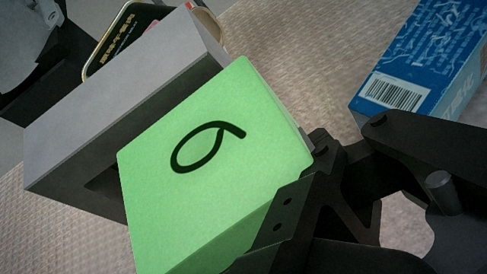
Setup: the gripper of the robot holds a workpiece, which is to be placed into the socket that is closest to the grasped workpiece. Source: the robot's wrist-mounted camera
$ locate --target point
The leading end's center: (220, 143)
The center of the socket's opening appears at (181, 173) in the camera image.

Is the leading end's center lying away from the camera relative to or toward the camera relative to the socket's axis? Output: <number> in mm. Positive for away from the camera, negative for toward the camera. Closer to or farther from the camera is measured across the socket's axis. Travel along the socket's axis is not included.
-31.2

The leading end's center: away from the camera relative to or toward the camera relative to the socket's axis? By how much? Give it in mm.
toward, 31.2 mm

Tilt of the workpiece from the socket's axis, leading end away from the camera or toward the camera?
away

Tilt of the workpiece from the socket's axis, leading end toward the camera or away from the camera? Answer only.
away

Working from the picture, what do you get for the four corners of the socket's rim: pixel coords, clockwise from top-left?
(80, 187), (197, 102), (265, 161), (170, 223)

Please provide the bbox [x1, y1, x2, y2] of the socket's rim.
[80, 102, 265, 223]

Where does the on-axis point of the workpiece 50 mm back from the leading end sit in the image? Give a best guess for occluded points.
(256, 225)

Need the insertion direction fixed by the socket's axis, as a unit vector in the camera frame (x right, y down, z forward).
[-0.34, -0.72, 0.61]

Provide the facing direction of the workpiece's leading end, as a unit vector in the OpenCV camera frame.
[-0.33, -0.64, 0.70]

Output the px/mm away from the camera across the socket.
1.0

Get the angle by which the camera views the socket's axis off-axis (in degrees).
54.2°

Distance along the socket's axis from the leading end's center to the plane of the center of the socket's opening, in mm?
13.9 mm

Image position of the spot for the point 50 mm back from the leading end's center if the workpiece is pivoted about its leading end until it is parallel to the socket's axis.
(257, 232)

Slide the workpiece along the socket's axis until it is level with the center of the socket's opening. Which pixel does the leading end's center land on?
(212, 123)
